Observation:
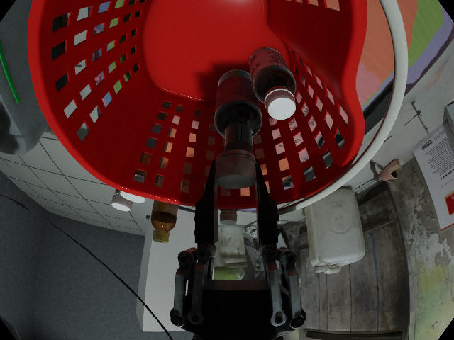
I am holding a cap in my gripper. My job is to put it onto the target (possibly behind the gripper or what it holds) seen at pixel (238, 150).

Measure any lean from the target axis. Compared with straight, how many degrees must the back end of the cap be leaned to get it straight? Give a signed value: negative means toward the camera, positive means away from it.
-8°
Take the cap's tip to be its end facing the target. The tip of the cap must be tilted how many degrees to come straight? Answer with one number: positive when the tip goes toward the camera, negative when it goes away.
-8°
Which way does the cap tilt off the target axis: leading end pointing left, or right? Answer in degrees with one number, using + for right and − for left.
-1
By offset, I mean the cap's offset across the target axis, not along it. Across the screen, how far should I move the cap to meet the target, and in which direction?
2.5 mm to the right
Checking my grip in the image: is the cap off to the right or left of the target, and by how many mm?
Left, 2.5 mm
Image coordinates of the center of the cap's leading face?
(235, 159)
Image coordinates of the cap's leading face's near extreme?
(235, 148)
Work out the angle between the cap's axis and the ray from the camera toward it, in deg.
61
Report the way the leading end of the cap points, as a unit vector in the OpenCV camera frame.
[0.01, -0.90, 0.43]
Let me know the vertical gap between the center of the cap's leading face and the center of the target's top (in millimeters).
7.0
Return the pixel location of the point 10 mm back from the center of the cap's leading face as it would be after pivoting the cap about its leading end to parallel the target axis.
(235, 170)
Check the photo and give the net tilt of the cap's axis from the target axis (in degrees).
8
